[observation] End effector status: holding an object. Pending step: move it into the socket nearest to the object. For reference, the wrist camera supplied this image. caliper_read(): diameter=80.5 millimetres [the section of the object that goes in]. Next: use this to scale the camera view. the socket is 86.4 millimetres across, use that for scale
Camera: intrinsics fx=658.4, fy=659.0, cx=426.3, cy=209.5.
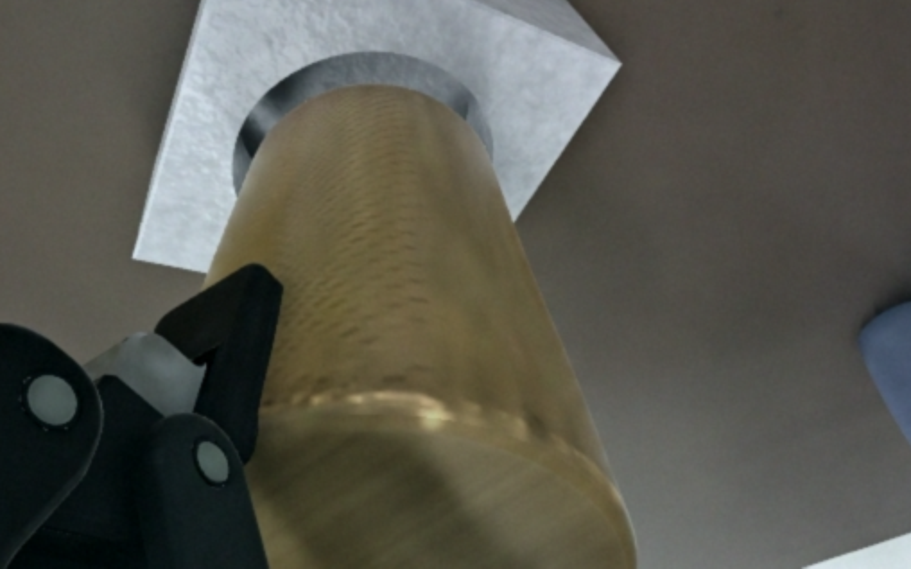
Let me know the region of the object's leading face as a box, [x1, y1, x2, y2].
[247, 82, 495, 303]

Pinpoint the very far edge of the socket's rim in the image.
(383, 265)

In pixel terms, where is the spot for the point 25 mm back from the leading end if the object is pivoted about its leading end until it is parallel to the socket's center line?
(382, 255)

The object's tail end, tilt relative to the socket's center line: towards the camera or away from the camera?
Towards

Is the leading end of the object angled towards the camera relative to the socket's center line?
No

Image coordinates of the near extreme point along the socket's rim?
(344, 52)

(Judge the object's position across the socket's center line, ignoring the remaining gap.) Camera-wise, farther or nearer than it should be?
Farther

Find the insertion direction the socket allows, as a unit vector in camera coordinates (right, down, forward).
[-0.18, -0.63, 0.76]

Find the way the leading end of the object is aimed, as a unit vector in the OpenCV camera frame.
[-0.07, -0.47, 0.88]

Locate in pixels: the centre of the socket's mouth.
(366, 172)

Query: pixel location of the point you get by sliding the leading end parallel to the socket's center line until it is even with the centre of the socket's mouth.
(369, 183)

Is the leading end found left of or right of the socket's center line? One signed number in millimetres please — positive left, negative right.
-0.3

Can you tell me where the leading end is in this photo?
(373, 202)

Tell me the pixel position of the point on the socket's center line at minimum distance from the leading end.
(370, 191)
